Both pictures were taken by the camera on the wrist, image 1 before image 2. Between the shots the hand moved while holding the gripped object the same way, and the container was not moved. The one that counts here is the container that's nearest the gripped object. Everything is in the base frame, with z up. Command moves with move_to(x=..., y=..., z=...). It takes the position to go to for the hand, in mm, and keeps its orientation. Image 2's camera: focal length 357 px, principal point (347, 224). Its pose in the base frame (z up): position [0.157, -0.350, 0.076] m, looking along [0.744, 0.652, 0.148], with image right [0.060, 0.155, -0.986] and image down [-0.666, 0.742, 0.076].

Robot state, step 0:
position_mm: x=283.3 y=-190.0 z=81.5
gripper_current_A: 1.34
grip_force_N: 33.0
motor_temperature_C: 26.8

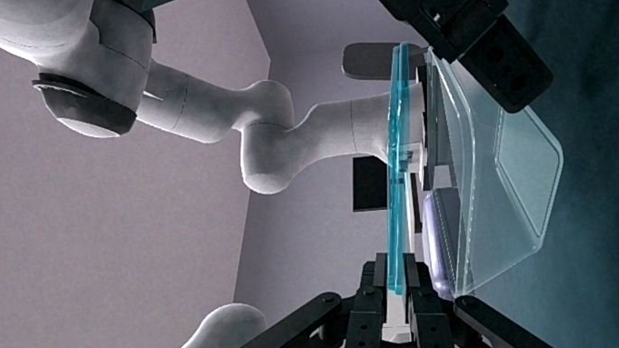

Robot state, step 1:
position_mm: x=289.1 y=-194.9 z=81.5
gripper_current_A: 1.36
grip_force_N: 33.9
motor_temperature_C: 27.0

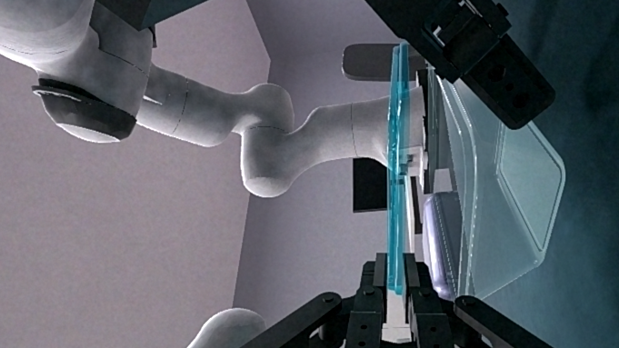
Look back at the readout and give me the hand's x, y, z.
x=289.1 y=-194.9 z=81.5

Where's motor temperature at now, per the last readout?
27.0 C
